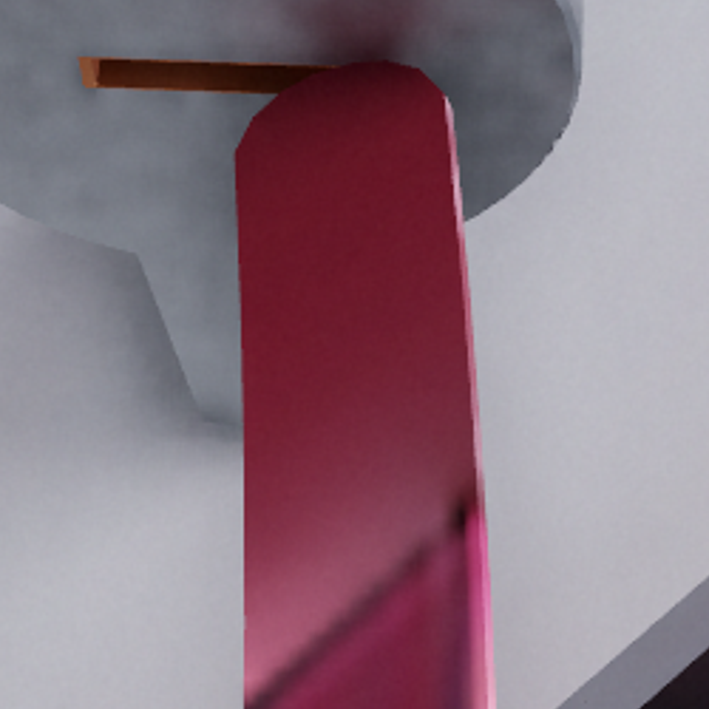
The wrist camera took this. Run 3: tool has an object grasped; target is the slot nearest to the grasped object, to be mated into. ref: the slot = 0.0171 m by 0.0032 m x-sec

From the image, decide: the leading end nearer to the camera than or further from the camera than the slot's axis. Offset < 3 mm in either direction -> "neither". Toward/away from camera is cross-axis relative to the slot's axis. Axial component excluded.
neither
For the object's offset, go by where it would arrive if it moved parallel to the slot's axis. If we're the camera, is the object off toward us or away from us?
toward us
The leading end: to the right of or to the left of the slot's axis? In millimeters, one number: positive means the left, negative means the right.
-9
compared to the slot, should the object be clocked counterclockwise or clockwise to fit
clockwise
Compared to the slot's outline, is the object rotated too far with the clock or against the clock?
against
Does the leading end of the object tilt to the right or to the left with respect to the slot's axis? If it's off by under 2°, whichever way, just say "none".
Left
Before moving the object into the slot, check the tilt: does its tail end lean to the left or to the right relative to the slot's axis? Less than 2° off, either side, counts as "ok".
Right
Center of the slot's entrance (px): [215, 77]
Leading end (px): [346, 71]
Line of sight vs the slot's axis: 53°
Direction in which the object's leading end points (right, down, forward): [0.01, -0.90, 0.44]
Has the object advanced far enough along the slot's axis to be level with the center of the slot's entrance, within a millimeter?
Yes
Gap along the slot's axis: 0 mm
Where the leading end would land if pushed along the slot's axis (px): [346, 68]
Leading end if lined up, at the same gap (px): [215, 80]
